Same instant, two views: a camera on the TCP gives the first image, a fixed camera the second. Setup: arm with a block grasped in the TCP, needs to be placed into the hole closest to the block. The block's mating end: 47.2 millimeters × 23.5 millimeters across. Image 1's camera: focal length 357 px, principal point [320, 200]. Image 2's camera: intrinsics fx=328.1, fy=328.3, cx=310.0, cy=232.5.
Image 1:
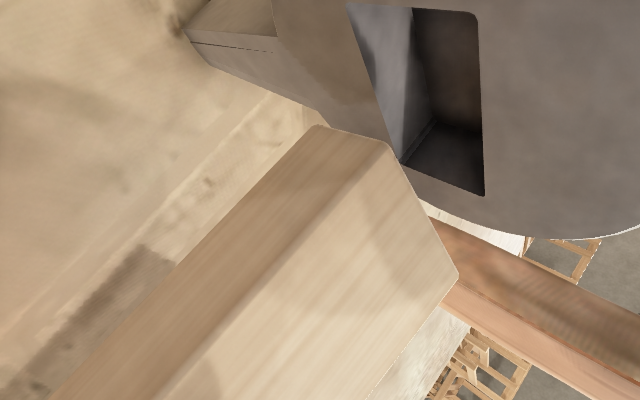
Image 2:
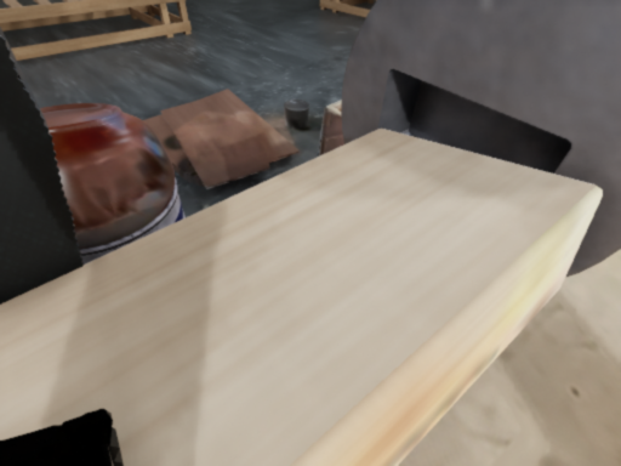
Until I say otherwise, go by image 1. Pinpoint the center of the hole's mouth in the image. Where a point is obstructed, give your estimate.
[424, 114]
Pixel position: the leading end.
[393, 203]
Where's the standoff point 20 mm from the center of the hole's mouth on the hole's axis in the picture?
[369, 185]
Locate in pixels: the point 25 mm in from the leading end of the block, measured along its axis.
[322, 286]
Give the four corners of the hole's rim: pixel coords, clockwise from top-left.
[343, 1], [477, 12], [485, 198], [399, 163]
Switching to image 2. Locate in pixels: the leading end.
[459, 197]
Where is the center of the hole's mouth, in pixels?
[449, 145]
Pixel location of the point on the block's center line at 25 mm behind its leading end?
[381, 250]
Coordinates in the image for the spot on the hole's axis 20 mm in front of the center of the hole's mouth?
[400, 171]
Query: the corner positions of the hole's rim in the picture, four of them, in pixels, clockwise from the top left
[389, 67], [575, 142], [514, 231], [373, 147]
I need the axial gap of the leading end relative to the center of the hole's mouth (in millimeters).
15.7
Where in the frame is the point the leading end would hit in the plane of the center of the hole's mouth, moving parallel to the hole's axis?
[496, 173]
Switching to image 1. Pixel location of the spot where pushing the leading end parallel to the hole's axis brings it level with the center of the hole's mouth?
[430, 153]
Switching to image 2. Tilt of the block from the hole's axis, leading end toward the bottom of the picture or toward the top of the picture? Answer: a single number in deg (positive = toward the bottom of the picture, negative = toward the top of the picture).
-1
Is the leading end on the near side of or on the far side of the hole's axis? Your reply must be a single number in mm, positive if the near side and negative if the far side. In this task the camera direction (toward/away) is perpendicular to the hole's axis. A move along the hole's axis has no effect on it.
+6.8
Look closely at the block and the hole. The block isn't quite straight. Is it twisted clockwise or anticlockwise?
anticlockwise
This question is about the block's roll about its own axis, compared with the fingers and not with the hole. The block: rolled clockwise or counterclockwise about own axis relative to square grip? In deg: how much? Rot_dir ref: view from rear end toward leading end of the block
0°
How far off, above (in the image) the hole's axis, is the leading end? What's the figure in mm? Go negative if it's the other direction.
-12.1
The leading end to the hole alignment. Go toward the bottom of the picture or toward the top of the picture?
Up
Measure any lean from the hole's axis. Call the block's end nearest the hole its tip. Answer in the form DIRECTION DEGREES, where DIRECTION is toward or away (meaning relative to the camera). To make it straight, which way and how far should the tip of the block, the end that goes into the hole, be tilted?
away 3
